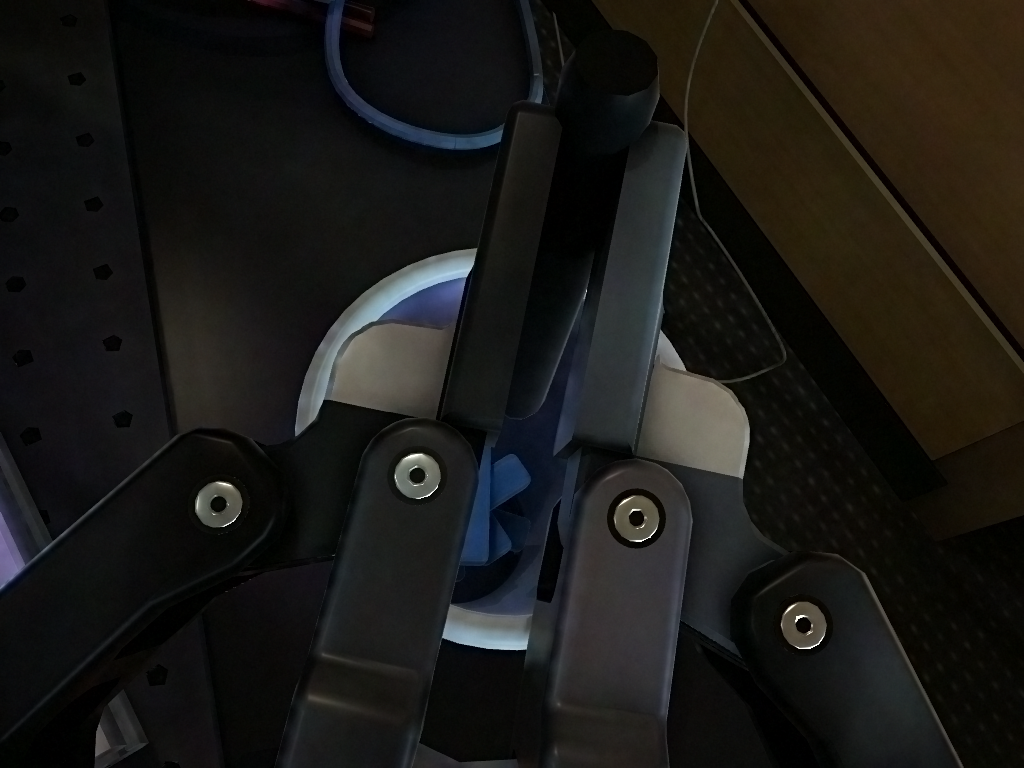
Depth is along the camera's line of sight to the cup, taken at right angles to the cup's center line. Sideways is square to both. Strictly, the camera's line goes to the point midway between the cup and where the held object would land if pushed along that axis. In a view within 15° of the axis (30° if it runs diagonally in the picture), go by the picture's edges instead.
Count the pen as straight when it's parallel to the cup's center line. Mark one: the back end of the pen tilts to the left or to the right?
left
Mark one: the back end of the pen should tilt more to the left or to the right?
right
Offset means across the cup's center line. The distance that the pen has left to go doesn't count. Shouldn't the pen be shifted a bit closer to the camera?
Yes
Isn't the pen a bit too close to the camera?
No
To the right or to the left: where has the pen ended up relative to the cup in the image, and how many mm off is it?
To the left, 2 mm
